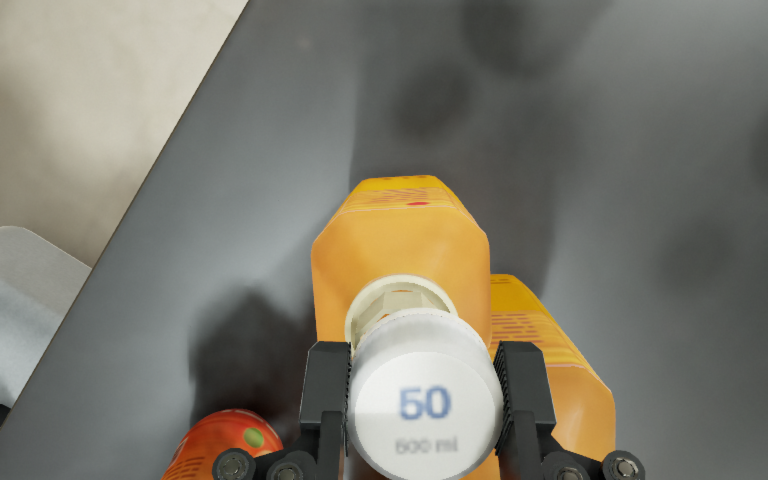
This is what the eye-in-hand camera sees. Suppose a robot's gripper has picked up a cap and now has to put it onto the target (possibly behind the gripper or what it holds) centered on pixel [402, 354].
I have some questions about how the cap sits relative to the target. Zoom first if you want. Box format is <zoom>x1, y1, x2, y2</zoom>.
<zoom>270, 210, 540, 480</zoom>
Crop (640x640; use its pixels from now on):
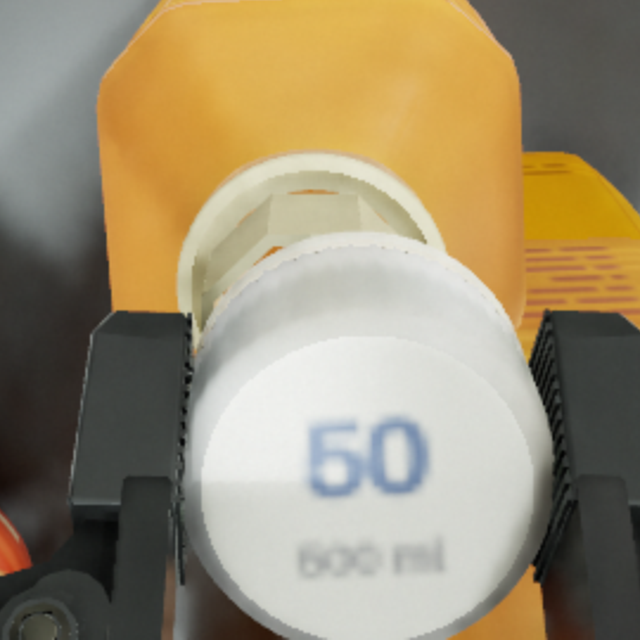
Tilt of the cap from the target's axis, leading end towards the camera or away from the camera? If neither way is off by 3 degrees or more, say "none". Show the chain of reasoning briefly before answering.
Leading end at (358, 390)
20 mm back along its center line: (366, 488)
If it were straight, that would be at (365, 485)
The difference has a component of 3.1 px away from the camera
At about 11.2 px/mm, that's 3.1 / 11.2 = 0.3 mm
Its rear end leans asin(0.3 / 20) = 1° that way, so its leading end points towards the camera
=> none
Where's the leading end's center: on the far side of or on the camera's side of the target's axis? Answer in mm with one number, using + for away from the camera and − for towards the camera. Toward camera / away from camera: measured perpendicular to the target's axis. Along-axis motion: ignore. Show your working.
Leading end at (358, 390), target at (314, 342)
Gap along the axis ≈ 19.2 mm
Pushed straight on, it lands at (352, 321)
Its miss has a component of 19.2 px towards the camera
Scale that way ≈ 8.68 px/mm
Offset = 19.2 / 8.68 = 2.2 mm
=> -2.2
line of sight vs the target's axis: 21 degrees
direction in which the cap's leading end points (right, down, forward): [0.02, -0.19, 0.98]
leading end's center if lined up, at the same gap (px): (314, 413)
